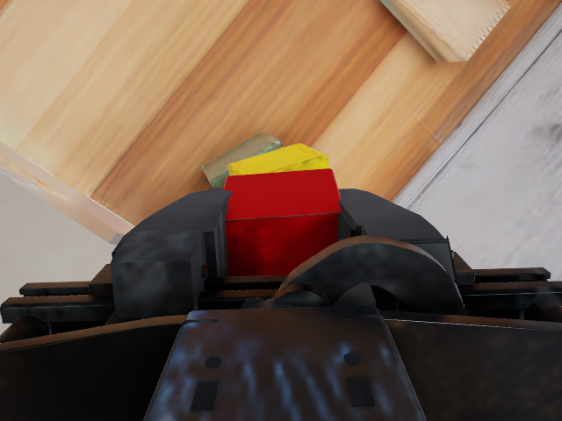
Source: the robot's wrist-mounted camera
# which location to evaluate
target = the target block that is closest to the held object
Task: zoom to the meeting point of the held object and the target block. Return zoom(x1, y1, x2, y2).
zoom(120, 50, 380, 310)
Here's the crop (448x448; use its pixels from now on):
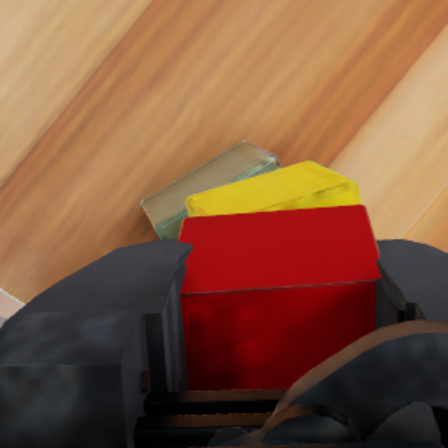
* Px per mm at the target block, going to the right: 5.2
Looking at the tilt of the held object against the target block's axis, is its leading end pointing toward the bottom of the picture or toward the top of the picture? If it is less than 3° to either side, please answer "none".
Up
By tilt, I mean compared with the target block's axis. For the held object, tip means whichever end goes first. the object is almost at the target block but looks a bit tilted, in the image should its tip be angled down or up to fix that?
its tip should be angled down.
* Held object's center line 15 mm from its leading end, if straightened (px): (307, 316)
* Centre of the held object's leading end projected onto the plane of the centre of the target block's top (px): (260, 267)
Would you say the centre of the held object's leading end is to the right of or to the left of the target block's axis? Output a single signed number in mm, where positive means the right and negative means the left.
-8
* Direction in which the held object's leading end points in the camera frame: [0.00, -0.42, 0.91]
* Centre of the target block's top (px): (304, 276)
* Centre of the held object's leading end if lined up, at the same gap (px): (327, 297)
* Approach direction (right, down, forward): [-0.27, -0.27, 0.93]
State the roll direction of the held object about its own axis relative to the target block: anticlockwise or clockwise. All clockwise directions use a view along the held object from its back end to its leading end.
Clockwise
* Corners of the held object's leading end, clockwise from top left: (182, 216), (365, 203), (371, 354), (202, 365)
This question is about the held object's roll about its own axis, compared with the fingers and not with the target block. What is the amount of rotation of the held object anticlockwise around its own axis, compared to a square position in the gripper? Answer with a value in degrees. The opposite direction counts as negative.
3
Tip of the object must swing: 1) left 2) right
1
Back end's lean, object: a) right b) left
b
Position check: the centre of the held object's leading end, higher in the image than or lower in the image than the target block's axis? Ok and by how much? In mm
Higher, 2 mm
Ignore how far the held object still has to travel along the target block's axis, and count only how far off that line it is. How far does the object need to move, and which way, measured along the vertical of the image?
2 mm toward the bottom
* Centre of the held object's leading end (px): (280, 288)
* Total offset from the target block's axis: 9 mm
